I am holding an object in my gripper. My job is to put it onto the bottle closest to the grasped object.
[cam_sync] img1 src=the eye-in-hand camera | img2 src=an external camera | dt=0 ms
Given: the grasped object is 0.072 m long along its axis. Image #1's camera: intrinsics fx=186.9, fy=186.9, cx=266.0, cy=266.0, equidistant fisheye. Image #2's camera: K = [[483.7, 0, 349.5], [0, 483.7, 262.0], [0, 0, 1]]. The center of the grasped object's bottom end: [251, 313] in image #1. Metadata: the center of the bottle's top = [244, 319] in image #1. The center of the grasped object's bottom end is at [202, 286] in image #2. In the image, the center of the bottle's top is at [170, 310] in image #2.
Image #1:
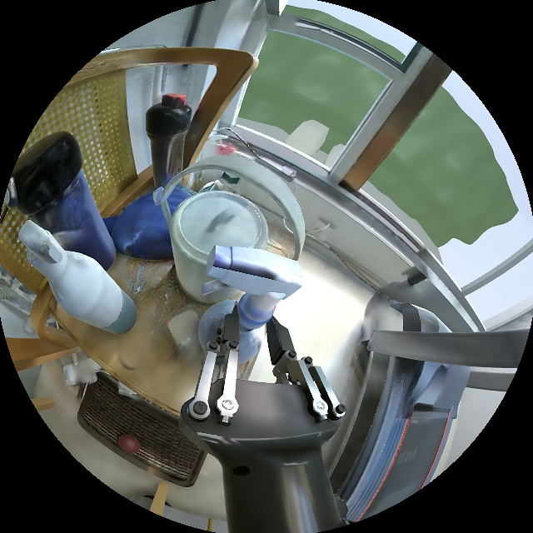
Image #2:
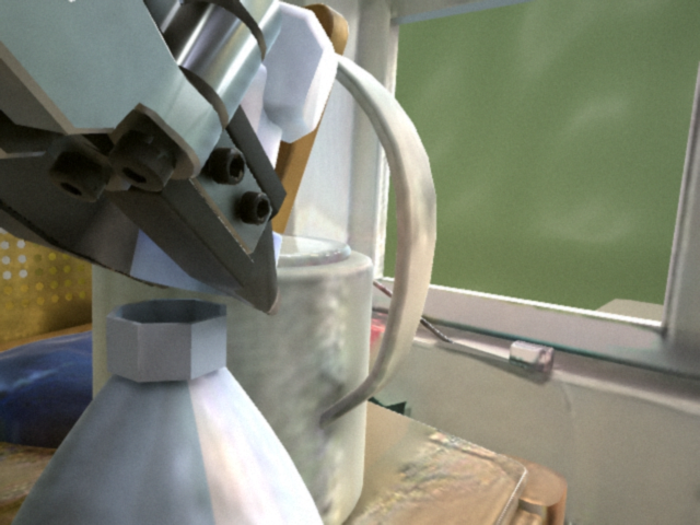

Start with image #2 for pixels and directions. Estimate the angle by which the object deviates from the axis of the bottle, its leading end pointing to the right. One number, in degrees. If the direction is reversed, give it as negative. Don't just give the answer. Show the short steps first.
Leading end at [202, 286]
30 mm back along its center line: [228, 163]
If it were straight, that would be at [204, 158]
The difference has a component of 24.5 px to the right
At about 4.42 px/mm, that's 24.5 / 4.42 = 5.5 mm
Its tail end leans asin(5.5 / 30) = 11° that way, so its leading end points to the left
=> -11
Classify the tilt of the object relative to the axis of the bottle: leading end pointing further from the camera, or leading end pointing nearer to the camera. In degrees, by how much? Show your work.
If it were straight, the object would be seen about 79° from end-on
It's seen about 86° from end-on
Its tail end leans 86 - 79 = 7° further from the camera, so its leading end points nearer to the camera
=> 7° nearer
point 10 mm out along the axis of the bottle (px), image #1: [246, 317]
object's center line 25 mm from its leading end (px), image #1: [261, 301]
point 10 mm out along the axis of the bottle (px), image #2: [170, 267]
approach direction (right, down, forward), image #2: [-0.05, 0.99, 0.14]
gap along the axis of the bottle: 5.3 mm
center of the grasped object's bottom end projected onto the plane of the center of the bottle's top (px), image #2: [202, 307]
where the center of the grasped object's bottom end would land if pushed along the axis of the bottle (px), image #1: [249, 314]
